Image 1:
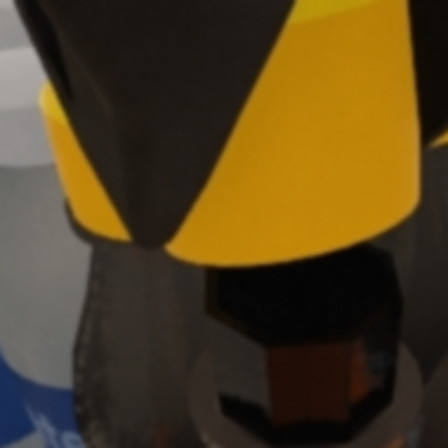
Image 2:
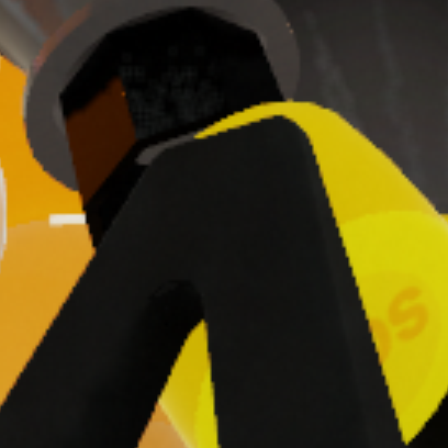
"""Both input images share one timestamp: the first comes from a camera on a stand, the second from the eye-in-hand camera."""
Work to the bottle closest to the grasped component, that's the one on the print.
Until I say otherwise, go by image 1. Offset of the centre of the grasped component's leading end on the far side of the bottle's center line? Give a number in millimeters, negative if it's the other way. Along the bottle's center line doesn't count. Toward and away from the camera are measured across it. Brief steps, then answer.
Image 1: leading end at (289, 213), bottle at (301, 282)
Image 2: leading end at (246, 235), bottle at (199, 201)
Let g be the gap along the axis, d the offset away from image 1's camera, and s the offset to the right in image 1
s ≈ -0.9 mm
In image 1 it looks 7.0 mm out along the axis: 0.82 g + 0.57 d = 7.0
In image 2 it looks 3.3 mm across the axis (right is positive): 1.0 d - 0.1 s = 3.3
Solving: g = 6.3 mm, d = 3.2 mm
Final answer: +3.2

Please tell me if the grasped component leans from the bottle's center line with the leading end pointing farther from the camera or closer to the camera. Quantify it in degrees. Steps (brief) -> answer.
If it were straight, the grasped component would be seen about 60° from end-on
It's seen about 74° from end-on
Its rear end leans 74 - 60 = 14° farther from the camera, so its leading end points closer to the camera
Final answer: closer, 14°

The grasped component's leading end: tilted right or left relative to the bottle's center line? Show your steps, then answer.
Leading end at (289, 213)
10 mm back along its center line: (271, 109)
If it were straight, that would be at (285, 115)
The difference has a component of 14.0 px left
At about 10.31 px/mm, that's 14.0 / 10.31 = 1.4 mm
Its rear end leans asin(1.4 / 10) = 8° that way, so its leading end points right
Final answer: right
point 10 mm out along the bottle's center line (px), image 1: (298, 196)
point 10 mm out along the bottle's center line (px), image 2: (224, 284)
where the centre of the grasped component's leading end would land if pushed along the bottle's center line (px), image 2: (230, 184)
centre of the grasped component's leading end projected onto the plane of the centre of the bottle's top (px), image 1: (292, 265)

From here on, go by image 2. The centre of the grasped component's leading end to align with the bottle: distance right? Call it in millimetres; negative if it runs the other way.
-3.3

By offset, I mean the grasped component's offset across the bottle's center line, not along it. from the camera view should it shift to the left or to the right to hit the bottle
to the left

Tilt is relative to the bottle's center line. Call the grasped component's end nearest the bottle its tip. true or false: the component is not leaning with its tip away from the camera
false
